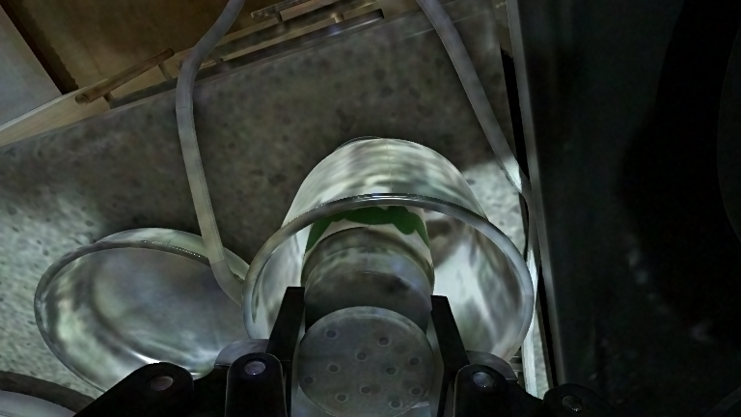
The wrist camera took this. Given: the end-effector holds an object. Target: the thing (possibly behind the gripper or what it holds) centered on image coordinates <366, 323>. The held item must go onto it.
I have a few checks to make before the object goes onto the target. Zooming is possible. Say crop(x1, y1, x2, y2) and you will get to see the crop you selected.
crop(230, 167, 480, 417)
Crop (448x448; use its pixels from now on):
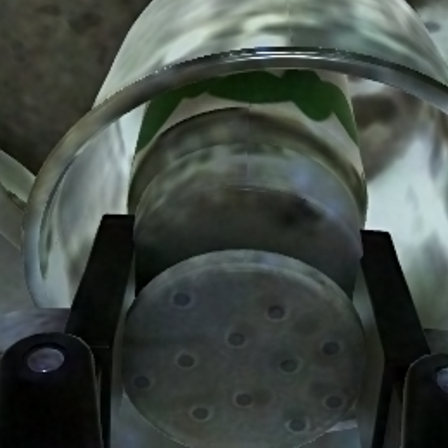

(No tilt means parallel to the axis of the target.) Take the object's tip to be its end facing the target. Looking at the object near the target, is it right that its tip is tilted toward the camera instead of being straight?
No

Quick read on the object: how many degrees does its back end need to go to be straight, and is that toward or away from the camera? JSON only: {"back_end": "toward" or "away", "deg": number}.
{"back_end": "away", "deg": 7}

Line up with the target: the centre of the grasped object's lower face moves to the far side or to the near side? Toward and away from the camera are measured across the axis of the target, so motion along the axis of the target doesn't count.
near side

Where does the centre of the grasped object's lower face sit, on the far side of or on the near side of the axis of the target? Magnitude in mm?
2.9 mm to the far side

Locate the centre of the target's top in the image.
[245, 280]

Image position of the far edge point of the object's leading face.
[240, 435]

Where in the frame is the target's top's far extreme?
[243, 361]

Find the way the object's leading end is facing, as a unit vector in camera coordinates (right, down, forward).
[0.00, -0.40, 0.91]

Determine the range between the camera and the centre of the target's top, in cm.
14.0 cm

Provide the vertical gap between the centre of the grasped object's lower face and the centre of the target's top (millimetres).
11.4

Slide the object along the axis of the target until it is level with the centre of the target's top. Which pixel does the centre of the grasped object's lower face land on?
[244, 292]

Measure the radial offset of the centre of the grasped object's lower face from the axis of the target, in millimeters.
2.9
